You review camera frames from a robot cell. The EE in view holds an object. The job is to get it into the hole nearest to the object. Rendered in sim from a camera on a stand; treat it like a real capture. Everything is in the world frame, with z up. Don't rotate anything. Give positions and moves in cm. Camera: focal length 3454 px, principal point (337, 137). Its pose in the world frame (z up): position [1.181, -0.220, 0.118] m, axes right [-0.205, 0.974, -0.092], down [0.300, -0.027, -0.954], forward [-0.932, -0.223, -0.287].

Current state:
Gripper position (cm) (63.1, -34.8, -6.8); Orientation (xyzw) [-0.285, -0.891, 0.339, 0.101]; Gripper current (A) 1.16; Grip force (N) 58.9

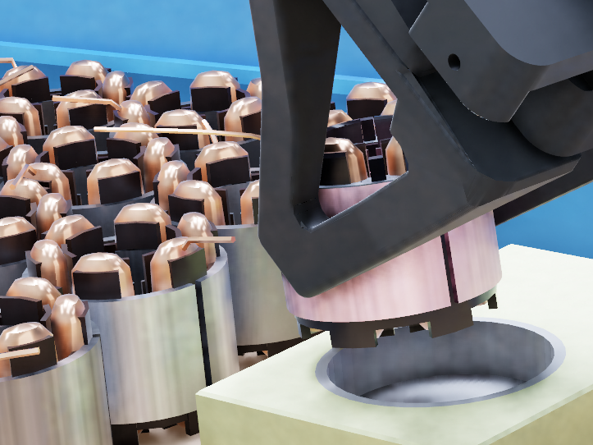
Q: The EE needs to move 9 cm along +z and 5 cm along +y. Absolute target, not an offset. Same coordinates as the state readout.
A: (63.1, -29.8, 2.2)
